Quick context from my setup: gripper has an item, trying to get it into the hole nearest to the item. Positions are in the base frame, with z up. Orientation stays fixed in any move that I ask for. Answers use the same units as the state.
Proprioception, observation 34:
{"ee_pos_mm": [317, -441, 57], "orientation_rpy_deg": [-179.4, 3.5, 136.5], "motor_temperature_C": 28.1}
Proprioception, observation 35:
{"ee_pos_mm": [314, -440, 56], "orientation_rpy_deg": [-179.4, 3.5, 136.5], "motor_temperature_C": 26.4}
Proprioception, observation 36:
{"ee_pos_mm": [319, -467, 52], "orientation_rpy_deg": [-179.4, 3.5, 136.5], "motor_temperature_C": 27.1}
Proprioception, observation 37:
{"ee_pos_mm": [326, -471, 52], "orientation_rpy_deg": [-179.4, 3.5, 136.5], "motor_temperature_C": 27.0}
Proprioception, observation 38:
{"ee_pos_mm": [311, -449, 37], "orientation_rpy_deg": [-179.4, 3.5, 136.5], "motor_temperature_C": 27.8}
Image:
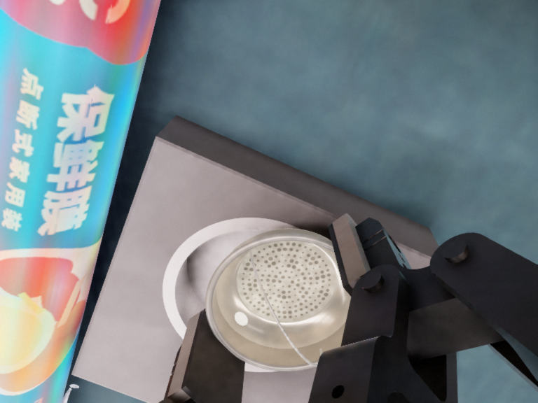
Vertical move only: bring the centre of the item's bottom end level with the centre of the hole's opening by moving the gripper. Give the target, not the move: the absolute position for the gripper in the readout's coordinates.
[311, -449, 36]
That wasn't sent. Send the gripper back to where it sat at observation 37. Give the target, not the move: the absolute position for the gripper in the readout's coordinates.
[326, -471, 52]
